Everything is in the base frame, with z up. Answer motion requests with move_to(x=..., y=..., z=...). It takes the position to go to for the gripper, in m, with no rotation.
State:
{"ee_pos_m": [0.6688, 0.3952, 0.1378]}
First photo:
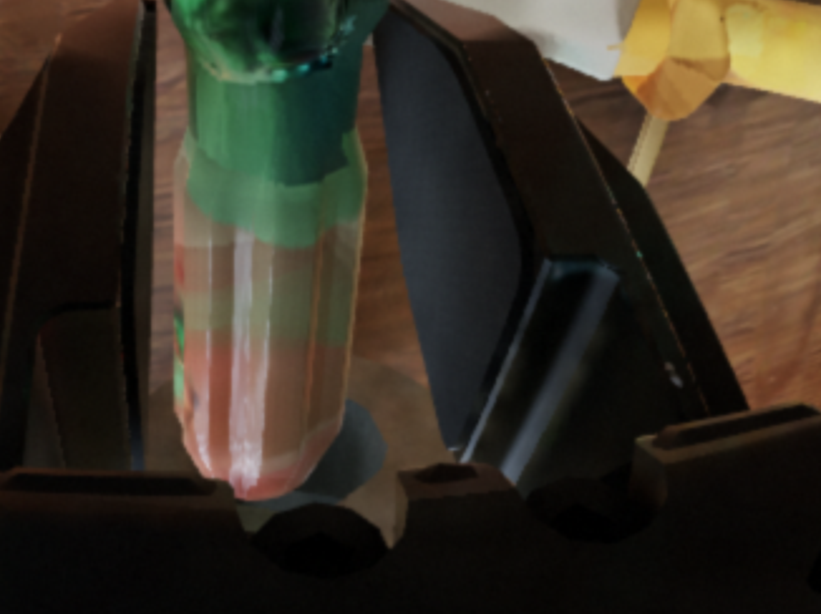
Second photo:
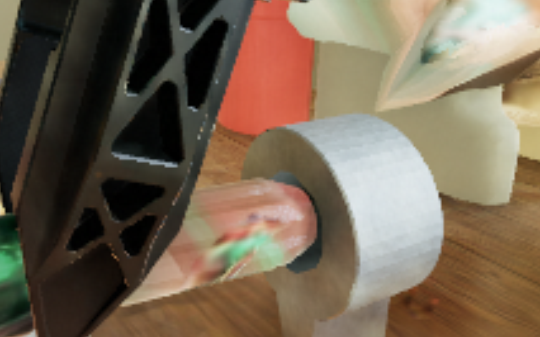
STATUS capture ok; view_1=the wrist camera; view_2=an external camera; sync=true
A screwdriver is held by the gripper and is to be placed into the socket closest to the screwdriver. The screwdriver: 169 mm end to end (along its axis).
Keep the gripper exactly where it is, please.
move_to(x=0.6688, y=0.3952, z=0.1378)
